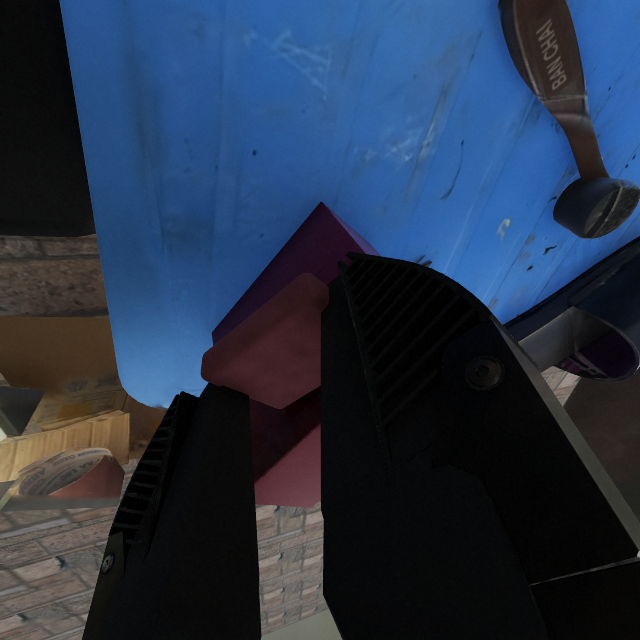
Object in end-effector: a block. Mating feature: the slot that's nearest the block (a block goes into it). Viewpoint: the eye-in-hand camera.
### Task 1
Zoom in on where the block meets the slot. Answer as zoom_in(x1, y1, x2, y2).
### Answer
zoom_in(160, 180, 480, 500)
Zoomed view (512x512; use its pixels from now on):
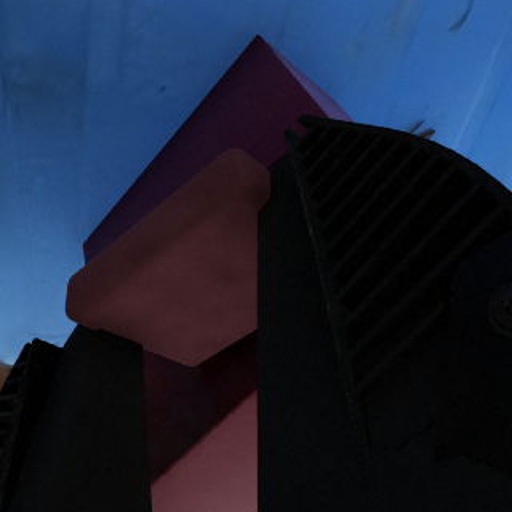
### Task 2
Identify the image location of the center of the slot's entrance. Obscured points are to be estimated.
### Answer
[269, 292]
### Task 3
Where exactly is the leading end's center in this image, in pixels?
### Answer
[267, 304]
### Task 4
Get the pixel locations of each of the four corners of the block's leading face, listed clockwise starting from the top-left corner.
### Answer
[191, 332], [350, 230], [363, 269], [193, 371]
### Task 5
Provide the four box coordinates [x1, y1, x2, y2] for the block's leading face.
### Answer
[191, 230, 363, 371]
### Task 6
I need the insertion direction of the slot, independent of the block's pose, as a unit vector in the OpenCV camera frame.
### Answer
[0.68, 0.38, 0.62]
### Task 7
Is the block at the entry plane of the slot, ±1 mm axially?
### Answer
no
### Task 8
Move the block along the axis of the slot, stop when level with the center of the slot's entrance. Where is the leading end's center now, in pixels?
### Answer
[285, 312]
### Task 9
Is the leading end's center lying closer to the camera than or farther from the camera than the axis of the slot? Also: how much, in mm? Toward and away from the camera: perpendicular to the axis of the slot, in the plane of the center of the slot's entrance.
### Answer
8 mm closer
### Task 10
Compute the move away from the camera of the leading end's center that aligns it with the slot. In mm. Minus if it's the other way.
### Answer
+8
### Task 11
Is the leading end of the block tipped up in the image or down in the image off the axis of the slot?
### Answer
down
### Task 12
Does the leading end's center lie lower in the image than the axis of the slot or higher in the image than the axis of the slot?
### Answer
lower
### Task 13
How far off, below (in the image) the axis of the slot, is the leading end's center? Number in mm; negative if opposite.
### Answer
+3
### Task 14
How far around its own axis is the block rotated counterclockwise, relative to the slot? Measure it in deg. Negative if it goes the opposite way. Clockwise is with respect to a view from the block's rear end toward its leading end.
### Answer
-12
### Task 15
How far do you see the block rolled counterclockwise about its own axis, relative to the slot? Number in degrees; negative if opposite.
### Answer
-12
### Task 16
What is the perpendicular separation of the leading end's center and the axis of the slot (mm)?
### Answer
8
